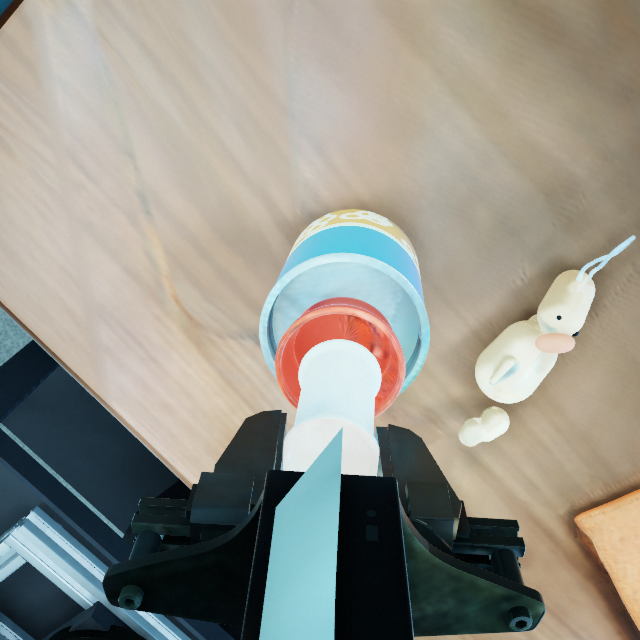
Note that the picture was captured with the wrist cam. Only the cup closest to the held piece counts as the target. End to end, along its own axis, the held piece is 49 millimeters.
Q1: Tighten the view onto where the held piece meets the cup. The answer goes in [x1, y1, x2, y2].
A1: [220, 280, 420, 480]
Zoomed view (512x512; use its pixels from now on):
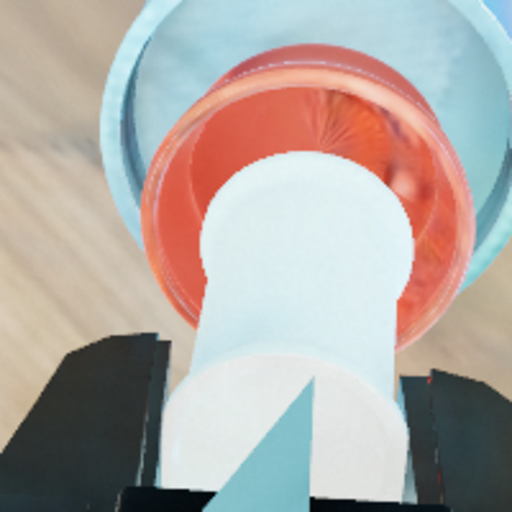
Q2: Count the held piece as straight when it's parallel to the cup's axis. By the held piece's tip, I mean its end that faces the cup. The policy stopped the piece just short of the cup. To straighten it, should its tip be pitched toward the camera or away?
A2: Its tip should be pitched away from the camera.
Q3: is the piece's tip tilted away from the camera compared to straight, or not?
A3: no
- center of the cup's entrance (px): x=305, y=229
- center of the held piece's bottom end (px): x=307, y=243
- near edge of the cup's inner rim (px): x=326, y=89
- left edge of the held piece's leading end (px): x=202, y=229
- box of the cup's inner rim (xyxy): [155, 87, 459, 362]
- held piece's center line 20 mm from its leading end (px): x=298, y=322
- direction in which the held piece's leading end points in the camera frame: [0.08, -0.43, 0.90]
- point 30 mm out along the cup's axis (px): x=290, y=334
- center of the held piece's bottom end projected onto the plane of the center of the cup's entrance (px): x=309, y=228
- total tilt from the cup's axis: 3.9°
